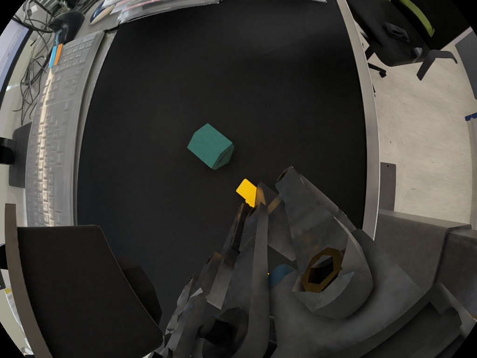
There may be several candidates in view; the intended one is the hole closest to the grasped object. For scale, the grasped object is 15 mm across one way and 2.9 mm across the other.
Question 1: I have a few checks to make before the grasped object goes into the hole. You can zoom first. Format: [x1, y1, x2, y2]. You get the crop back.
[180, 120, 280, 220]
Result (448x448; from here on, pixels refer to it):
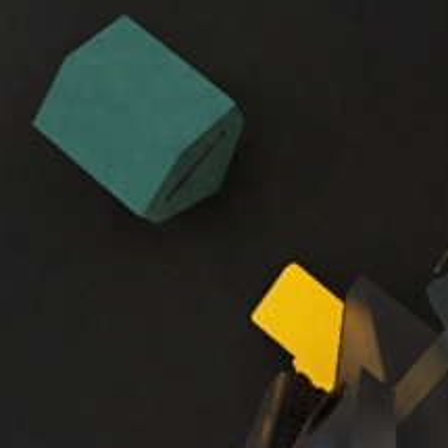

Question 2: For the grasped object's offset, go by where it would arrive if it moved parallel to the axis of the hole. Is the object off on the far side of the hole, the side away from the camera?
Yes

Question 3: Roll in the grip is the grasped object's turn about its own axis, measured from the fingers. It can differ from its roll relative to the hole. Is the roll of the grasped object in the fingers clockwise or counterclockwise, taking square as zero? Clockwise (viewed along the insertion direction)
counterclockwise

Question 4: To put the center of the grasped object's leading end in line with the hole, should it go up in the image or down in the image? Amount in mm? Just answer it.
up, 9 mm

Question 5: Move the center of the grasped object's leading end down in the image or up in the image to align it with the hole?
up

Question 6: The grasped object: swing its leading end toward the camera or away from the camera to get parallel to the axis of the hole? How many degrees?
toward, 3°

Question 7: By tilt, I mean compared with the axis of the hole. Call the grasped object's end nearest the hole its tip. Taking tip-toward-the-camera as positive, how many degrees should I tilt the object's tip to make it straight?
3 degrees

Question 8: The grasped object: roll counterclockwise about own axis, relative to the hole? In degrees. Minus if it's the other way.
32

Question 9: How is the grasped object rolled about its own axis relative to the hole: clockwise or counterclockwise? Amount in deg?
counterclockwise, 32°
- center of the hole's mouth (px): (195, 166)
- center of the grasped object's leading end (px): (270, 291)
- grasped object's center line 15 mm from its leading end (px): (330, 341)
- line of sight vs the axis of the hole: 77°
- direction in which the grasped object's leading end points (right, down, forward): [-0.76, -0.64, 0.14]
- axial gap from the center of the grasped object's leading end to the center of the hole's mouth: 26 mm
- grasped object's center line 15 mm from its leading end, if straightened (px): (330, 341)
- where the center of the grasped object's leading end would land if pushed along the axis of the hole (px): (167, 204)
